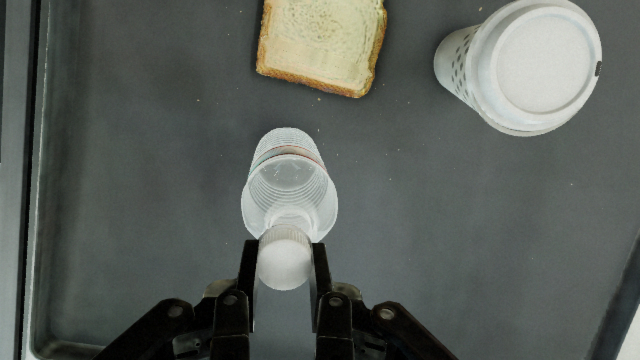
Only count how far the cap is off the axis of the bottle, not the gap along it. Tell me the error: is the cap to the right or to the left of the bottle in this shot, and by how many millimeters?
To the left, 3.4 millimeters

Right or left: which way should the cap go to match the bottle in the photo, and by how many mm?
Right, 3.4 mm

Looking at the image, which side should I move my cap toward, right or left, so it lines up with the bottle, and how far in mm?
Right, 3.4 mm

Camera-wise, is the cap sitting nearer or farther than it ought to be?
farther

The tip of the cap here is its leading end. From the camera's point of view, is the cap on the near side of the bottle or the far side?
The far side.
